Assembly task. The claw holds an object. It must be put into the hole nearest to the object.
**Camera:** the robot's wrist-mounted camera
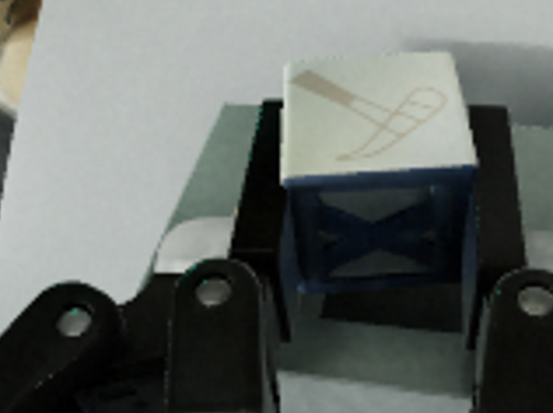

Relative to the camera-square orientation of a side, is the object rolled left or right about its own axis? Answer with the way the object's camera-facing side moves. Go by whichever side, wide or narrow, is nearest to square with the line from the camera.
right
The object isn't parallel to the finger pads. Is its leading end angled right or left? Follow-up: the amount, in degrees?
right, 0.8°
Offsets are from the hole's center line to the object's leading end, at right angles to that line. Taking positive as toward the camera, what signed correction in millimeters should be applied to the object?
+5 mm
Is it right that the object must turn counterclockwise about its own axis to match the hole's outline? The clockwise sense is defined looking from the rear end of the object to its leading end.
no
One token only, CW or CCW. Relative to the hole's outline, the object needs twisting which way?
CW
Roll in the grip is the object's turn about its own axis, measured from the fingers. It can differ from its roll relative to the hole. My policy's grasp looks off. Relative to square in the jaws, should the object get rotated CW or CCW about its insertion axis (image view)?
CW
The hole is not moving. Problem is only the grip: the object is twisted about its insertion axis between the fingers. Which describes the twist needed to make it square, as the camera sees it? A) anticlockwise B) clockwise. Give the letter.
B
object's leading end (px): [378, 227]
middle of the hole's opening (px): [399, 255]
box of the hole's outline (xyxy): [296, 185, 490, 336]
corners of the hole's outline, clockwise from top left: [333, 185], [490, 200], [477, 336], [296, 315]
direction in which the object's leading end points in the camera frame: [0.05, 0.69, 0.72]
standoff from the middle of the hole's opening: 2 mm
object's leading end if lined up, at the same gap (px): [399, 248]
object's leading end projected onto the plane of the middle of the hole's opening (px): [378, 234]
